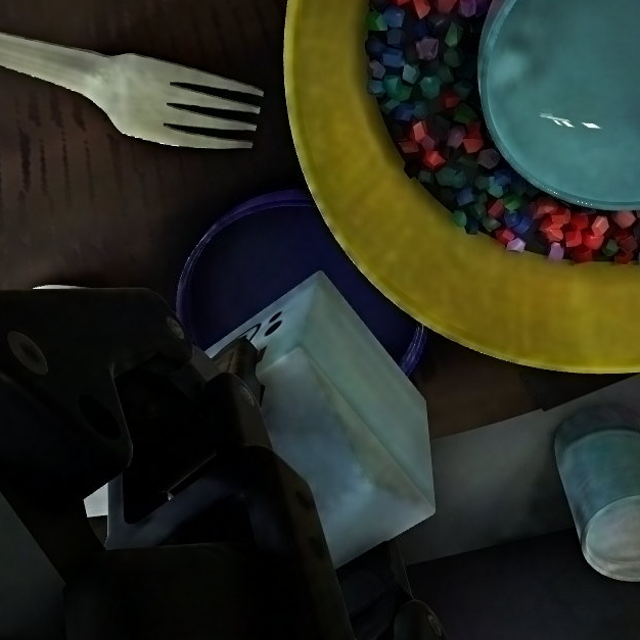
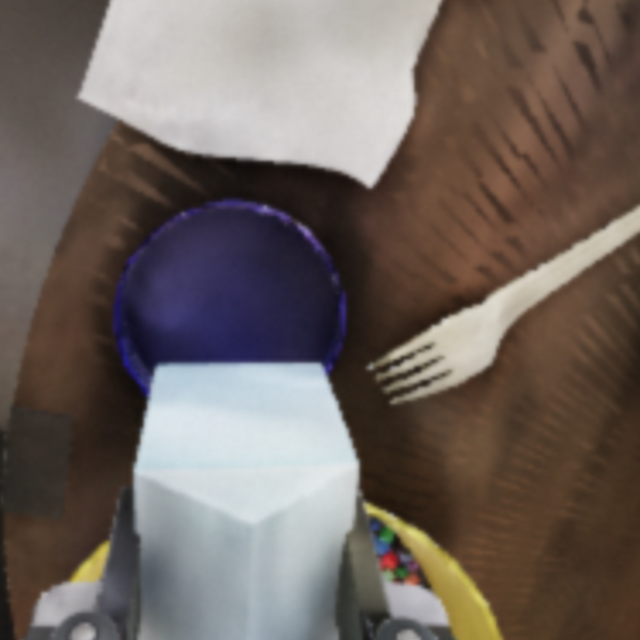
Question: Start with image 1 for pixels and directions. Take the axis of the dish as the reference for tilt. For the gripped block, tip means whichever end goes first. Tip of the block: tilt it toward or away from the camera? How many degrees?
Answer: Toward, 8°
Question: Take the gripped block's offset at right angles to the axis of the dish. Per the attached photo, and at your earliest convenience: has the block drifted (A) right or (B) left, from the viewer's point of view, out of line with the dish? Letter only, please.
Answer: A
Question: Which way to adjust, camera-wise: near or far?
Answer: Far.
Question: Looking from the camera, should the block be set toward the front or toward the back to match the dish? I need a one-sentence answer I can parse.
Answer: It should be set toward the back.
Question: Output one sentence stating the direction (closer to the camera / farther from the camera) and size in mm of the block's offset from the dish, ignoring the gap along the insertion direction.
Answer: The block is 17 mm closer to the camera.
